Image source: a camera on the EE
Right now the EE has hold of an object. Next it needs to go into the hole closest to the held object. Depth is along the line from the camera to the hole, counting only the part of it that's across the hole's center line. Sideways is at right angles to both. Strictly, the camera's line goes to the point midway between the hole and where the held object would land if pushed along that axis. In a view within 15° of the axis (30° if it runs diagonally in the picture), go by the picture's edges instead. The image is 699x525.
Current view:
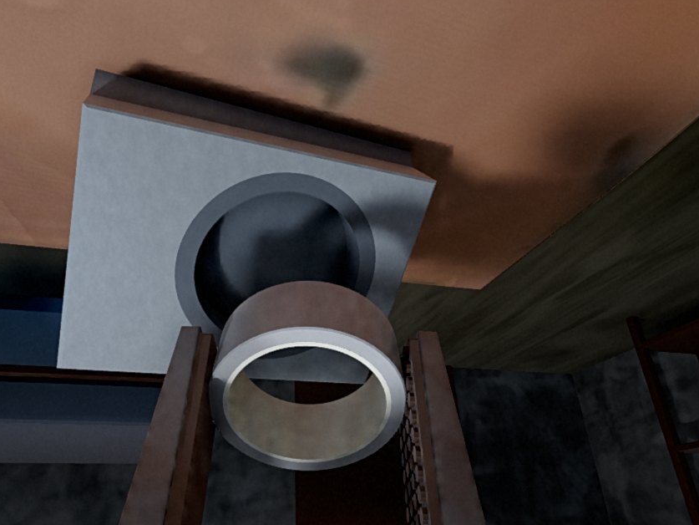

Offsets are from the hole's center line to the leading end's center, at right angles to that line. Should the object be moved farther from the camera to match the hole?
No
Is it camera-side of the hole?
No.
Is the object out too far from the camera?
Yes
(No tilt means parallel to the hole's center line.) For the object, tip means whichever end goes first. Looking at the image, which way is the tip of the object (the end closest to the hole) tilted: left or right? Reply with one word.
right
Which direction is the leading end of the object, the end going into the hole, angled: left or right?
right
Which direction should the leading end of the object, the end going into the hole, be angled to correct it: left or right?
left
